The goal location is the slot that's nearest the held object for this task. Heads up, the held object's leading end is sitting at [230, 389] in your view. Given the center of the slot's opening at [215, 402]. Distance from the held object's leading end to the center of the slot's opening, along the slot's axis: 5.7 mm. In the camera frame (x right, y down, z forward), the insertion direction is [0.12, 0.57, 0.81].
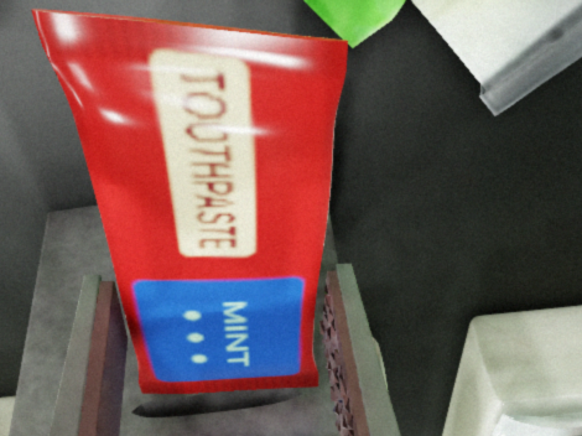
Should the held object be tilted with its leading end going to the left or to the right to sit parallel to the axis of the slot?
right
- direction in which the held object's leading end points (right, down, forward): [-0.01, 0.55, 0.84]
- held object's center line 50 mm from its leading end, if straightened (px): [188, 265]
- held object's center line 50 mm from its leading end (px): [217, 270]
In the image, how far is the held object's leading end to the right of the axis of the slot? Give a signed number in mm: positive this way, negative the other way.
5
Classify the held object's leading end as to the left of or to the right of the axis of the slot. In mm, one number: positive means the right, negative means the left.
5
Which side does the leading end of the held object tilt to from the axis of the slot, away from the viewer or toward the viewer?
away
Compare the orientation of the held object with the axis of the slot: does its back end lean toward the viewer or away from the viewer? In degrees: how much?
toward, 4 degrees
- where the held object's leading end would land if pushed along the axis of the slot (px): [234, 400]
